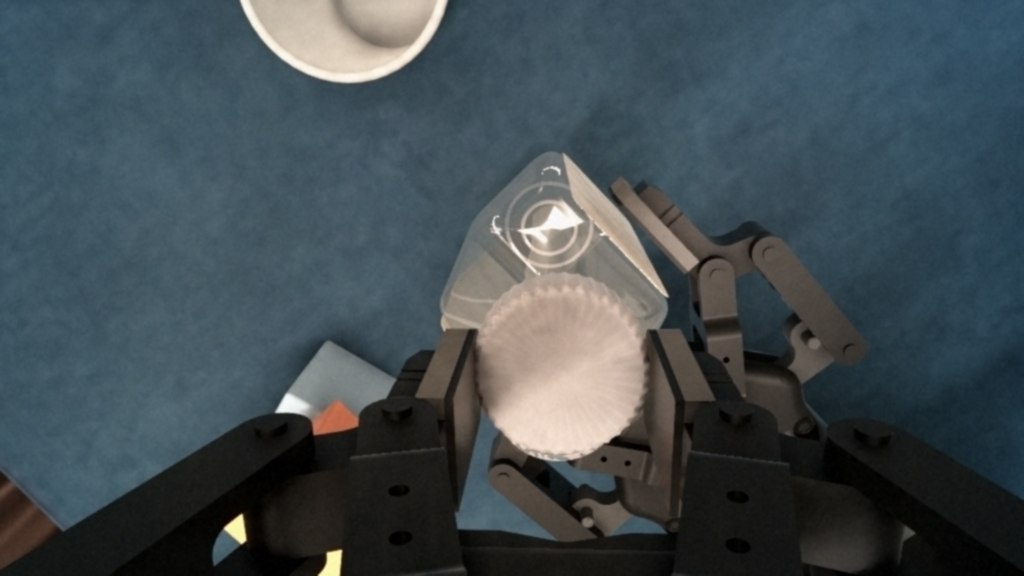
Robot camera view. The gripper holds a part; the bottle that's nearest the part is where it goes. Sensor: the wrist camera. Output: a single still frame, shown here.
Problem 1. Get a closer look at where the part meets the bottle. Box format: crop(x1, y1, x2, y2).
crop(320, 110, 770, 560)
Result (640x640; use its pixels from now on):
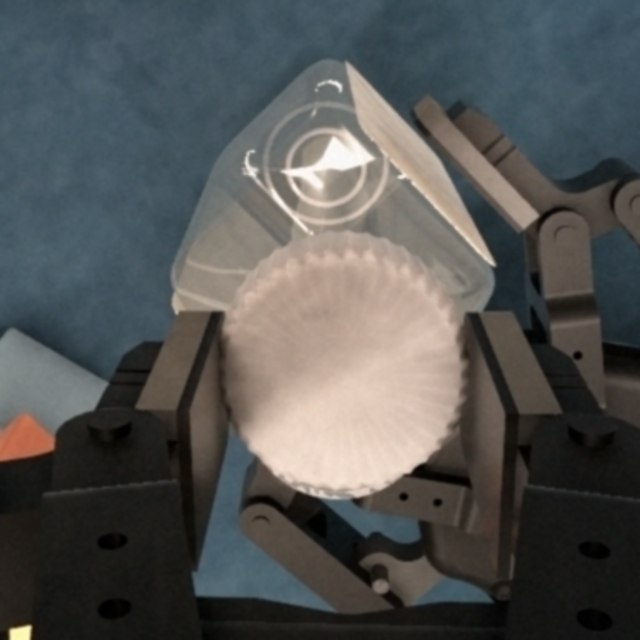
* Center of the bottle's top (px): (338, 420)
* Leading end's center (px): (341, 345)
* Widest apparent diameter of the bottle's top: 180 px
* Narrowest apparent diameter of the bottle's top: 160 px
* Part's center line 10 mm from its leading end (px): (341, 366)
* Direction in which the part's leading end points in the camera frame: [0.06, -0.21, 0.98]
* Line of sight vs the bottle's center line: 26.8 degrees
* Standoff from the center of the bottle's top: 9.5 mm

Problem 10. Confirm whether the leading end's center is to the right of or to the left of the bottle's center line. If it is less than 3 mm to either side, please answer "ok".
ok

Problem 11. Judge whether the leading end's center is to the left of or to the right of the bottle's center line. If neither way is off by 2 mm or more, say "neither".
neither

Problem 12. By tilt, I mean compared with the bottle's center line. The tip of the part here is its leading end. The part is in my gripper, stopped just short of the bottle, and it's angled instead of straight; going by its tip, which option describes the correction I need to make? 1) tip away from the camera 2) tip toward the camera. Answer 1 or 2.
2

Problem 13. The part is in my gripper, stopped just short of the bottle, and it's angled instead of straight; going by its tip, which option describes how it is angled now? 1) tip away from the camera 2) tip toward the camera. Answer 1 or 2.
1

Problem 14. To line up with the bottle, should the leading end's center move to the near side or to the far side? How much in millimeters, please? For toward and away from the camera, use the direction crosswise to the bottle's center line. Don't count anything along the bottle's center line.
17.5 mm to the far side

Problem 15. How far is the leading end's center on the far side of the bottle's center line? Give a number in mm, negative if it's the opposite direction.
-17.5
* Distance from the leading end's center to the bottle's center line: 17.6 mm
